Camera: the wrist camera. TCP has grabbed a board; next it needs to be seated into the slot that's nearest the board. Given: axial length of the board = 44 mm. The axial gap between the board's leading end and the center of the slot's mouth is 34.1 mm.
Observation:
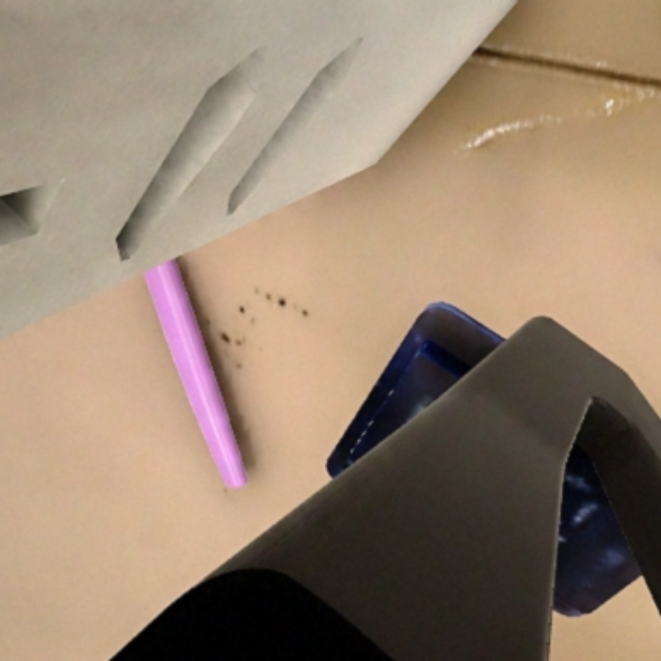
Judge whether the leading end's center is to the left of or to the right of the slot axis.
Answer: Left

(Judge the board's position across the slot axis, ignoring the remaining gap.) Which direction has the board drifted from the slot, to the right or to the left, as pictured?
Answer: It has drifted to the left.

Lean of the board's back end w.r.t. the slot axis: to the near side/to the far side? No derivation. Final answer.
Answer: Near side

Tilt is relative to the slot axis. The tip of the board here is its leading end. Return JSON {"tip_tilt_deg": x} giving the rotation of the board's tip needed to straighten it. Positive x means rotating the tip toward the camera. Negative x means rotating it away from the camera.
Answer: {"tip_tilt_deg": 4}

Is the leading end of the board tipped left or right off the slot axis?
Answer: Left

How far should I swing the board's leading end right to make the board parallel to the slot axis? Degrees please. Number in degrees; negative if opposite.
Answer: 15

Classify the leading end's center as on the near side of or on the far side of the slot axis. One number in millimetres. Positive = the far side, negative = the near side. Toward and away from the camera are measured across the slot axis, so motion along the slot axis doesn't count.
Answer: 0

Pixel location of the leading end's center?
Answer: (370, 392)

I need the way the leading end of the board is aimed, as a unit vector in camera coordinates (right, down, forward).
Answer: [-0.84, -0.53, -0.13]

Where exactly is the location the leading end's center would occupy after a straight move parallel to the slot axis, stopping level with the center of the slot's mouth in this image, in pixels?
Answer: (167, 181)
